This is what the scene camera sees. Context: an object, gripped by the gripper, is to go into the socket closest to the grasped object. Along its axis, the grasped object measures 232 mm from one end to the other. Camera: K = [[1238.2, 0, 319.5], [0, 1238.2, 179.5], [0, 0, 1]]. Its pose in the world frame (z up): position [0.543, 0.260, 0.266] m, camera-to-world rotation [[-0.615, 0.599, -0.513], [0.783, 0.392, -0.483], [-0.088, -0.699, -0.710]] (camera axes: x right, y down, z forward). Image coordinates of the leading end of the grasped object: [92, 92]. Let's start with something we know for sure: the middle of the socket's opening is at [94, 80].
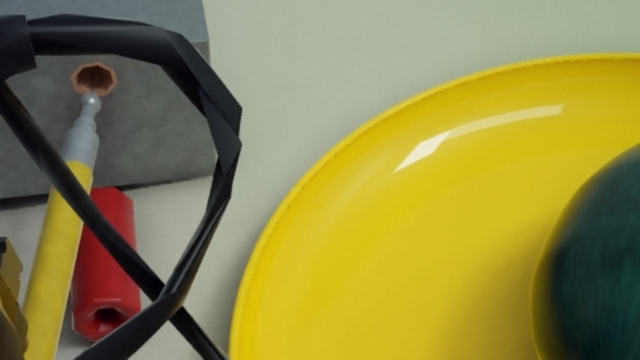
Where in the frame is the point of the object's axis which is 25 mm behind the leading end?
[77, 158]
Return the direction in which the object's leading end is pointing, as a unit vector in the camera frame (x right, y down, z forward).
[0.03, -0.73, 0.68]
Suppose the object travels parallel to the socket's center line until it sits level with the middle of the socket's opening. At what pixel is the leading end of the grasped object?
[91, 73]
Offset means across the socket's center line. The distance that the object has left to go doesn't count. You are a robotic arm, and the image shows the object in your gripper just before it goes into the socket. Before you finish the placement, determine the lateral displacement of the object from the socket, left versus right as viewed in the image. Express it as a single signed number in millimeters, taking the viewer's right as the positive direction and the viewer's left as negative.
-1 mm
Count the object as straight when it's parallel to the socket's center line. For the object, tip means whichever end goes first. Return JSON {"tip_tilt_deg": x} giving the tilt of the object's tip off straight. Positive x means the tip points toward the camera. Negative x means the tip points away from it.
{"tip_tilt_deg": 3.4}
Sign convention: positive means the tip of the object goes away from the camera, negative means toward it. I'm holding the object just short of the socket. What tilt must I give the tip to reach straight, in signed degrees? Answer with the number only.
3.4
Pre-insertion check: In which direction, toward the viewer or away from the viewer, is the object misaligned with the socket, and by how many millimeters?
Toward the viewer, 2 mm
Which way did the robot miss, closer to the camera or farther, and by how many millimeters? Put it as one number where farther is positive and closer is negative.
-2 mm
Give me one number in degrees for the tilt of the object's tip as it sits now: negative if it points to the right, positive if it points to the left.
-11.3°
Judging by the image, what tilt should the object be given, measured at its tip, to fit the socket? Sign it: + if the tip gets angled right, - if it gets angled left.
-11.3°
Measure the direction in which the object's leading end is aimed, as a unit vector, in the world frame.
[-0.81, -0.59, 0.03]
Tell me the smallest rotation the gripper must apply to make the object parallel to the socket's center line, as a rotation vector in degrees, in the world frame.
[1, -1, 12]
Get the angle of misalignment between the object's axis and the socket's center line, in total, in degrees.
11.8
